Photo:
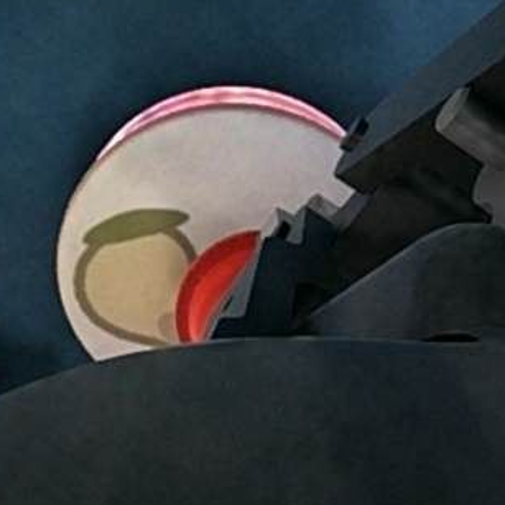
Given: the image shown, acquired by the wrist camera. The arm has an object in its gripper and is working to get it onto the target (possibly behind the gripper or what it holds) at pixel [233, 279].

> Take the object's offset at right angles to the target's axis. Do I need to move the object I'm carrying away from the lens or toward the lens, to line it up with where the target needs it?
I need to move it toward the lens.
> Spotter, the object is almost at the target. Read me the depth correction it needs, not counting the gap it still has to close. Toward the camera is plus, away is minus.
+3.6 mm
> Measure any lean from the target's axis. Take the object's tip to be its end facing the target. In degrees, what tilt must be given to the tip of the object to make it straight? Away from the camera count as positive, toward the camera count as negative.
-9°
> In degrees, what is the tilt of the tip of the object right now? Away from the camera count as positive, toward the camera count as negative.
+9°
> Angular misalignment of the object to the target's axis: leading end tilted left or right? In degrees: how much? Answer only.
7° left
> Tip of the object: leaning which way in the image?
Left
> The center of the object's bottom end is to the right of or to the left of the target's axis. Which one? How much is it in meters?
0.0048 m right
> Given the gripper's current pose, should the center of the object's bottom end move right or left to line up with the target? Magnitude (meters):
0.0048 m left
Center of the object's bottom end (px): [258, 310]
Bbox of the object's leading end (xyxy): [174, 229, 341, 387]
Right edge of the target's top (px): [407, 271]
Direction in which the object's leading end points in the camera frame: [-0.16, -0.32, 0.93]
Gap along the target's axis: 0.0069 m
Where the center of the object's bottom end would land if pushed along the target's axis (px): [257, 293]
